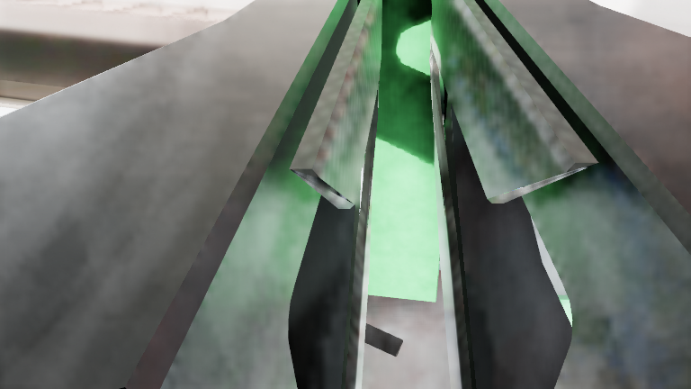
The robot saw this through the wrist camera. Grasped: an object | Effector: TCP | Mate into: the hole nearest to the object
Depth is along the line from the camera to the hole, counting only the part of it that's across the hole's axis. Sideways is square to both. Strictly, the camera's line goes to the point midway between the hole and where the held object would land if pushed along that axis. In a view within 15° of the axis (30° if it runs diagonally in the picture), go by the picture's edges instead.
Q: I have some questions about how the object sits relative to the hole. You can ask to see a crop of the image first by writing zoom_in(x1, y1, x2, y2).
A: zoom_in(290, 59, 620, 389)
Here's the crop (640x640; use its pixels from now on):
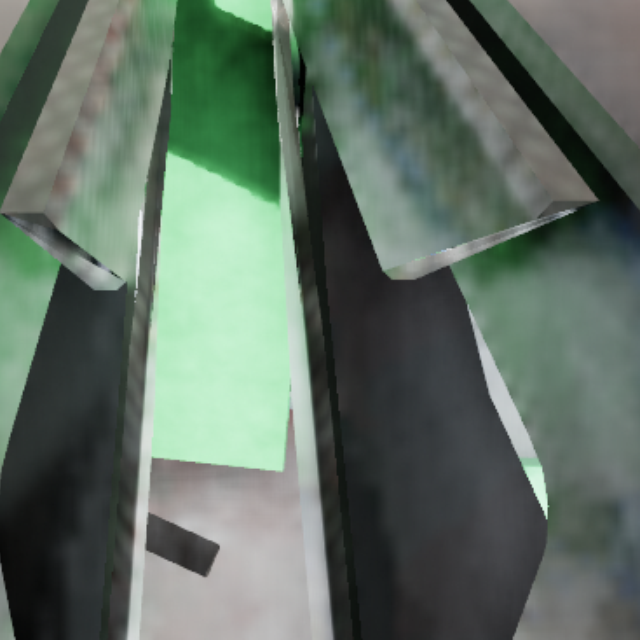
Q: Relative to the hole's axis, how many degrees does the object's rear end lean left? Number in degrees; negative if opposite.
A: 13
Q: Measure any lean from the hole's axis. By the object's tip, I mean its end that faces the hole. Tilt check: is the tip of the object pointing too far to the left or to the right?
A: right
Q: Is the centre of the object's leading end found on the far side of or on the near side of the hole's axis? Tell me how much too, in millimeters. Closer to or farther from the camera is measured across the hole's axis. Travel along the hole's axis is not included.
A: Far side, 3.3 mm
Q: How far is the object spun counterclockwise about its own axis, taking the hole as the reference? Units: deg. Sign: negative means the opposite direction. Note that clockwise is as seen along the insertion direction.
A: 13
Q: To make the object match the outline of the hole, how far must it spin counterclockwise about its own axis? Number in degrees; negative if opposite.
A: -13
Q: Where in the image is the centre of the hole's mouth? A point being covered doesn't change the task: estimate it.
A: (151, 532)
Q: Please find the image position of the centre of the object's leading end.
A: (218, 451)
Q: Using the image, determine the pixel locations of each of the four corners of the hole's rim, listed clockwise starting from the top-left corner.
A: (97, 488), (220, 545), (207, 578), (80, 520)
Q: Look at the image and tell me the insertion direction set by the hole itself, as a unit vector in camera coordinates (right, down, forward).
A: [-0.18, 0.68, 0.71]
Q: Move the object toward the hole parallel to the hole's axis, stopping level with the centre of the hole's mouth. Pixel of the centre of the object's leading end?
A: (191, 515)
